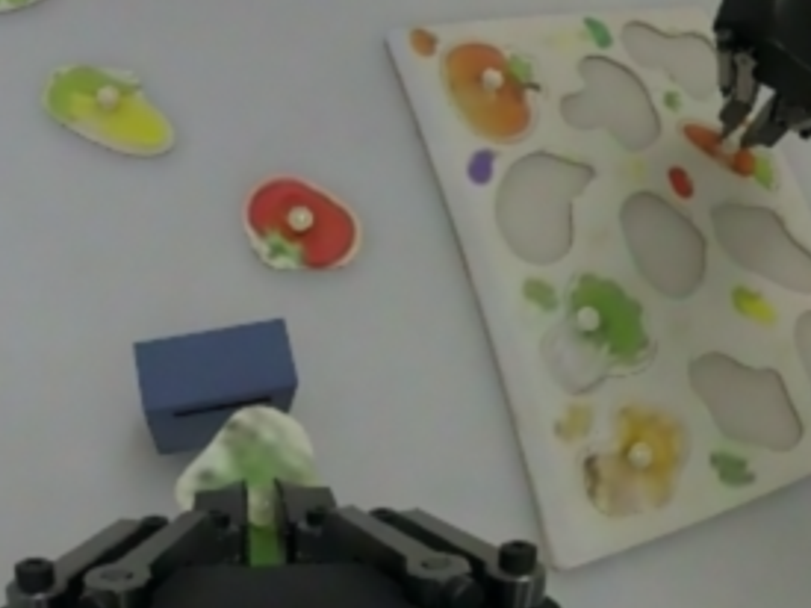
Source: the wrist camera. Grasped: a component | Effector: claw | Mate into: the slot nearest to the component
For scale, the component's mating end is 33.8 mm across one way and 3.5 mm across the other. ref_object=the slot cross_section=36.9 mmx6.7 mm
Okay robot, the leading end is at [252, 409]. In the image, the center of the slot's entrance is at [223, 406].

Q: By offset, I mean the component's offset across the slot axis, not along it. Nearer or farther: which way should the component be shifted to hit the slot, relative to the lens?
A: Farther

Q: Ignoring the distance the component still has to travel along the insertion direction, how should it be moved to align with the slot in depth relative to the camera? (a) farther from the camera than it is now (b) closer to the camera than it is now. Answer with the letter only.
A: a

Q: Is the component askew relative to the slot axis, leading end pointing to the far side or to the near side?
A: far side

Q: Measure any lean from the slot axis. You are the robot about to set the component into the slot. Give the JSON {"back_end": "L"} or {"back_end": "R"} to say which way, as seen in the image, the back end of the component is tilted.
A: {"back_end": "L"}

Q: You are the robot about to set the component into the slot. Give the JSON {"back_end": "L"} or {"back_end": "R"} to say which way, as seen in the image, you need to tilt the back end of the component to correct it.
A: {"back_end": "R"}

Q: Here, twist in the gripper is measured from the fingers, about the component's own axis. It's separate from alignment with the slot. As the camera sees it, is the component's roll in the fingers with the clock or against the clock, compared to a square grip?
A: against the clock

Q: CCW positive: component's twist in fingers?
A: +8°

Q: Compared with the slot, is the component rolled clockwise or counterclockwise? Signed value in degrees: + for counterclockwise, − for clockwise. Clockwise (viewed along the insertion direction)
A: 8

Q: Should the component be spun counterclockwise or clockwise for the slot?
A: Clockwise

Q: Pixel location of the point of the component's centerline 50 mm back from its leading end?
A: [266, 547]

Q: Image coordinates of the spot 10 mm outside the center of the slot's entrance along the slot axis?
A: [227, 433]

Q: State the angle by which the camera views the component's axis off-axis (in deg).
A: 55°

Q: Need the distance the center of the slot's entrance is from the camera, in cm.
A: 29.9 cm

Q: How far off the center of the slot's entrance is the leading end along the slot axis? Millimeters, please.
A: 10.6 mm

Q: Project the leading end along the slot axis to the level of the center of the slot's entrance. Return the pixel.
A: [246, 379]

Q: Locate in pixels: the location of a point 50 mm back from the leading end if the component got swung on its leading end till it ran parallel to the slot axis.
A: [280, 560]
